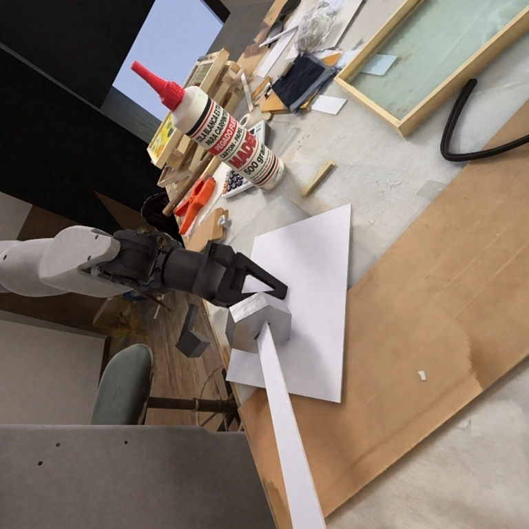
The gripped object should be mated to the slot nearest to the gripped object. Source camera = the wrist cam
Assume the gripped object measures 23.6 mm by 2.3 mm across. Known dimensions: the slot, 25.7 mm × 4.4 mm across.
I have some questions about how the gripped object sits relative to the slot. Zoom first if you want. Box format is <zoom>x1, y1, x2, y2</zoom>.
<zoom>180, 270, 320, 410</zoom>
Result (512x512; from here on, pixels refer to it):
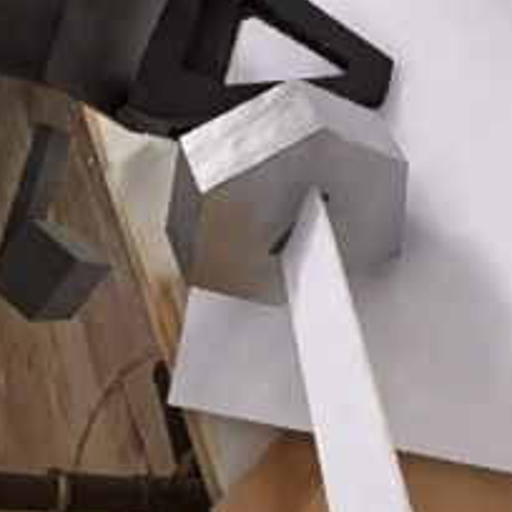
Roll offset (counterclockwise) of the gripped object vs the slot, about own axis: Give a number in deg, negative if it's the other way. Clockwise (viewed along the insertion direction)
+15
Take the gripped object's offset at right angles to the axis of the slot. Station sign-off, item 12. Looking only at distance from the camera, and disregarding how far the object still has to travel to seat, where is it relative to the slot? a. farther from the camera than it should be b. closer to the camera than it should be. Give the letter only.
b
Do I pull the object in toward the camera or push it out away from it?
Push it out away from the camera, 8.9 mm.
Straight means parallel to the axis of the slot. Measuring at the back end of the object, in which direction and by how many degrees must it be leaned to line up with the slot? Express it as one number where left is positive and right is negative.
-7°
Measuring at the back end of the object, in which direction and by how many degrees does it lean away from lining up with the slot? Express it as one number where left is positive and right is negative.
+7°
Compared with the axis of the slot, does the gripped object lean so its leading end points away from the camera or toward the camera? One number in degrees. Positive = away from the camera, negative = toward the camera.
+21
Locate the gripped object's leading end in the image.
(300, 222)
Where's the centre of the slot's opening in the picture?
(298, 224)
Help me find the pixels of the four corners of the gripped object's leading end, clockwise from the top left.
(311, 185), (319, 187), (288, 258), (281, 256)
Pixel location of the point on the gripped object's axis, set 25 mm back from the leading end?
(312, 274)
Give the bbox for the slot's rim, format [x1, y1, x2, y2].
[266, 192, 331, 256]
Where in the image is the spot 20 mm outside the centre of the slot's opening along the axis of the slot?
(324, 278)
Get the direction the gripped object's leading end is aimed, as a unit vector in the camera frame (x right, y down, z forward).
[-0.14, -0.32, 0.94]
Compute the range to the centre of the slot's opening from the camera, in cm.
30.6 cm
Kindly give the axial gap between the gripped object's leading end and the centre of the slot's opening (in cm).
0.61
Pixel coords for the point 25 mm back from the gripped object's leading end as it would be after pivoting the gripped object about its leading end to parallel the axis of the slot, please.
(334, 292)
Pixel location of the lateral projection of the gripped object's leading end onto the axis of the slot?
(306, 240)
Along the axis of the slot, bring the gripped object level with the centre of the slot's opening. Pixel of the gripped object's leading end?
(292, 206)
